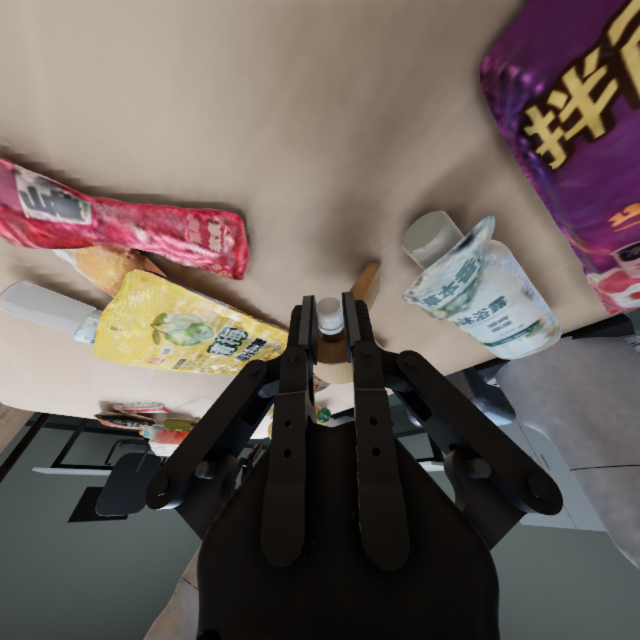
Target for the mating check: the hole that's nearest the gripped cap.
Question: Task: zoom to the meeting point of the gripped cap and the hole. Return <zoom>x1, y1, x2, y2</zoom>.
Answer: <zoom>280, 270, 380, 370</zoom>
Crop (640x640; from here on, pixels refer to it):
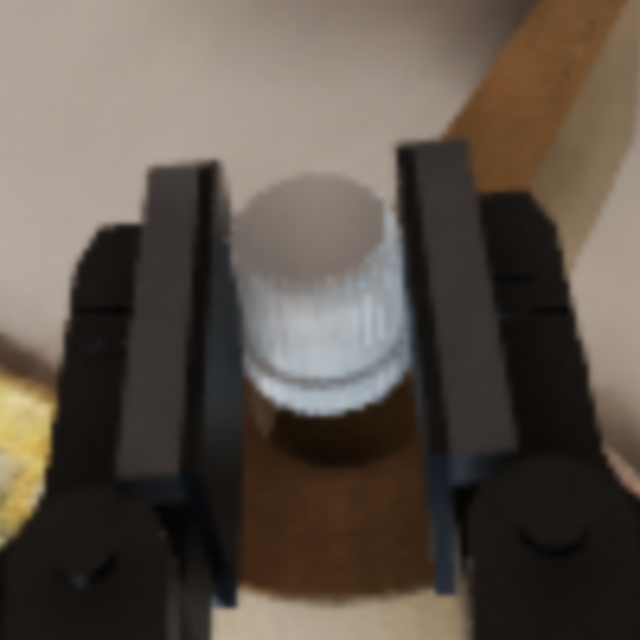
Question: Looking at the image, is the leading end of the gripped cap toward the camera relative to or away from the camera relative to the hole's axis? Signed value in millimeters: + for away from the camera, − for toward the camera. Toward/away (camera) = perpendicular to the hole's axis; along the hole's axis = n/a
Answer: -6
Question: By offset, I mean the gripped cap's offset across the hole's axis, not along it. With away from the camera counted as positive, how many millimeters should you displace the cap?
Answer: 6 mm
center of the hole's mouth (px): (345, 386)
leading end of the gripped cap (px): (329, 348)
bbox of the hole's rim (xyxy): [252, 312, 441, 468]
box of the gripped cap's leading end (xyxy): [242, 283, 417, 419]
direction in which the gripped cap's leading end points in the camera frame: [0.12, 0.66, 0.74]
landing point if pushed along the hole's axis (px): (348, 431)
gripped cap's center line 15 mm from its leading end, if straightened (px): (306, 252)
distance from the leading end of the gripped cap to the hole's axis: 6 mm
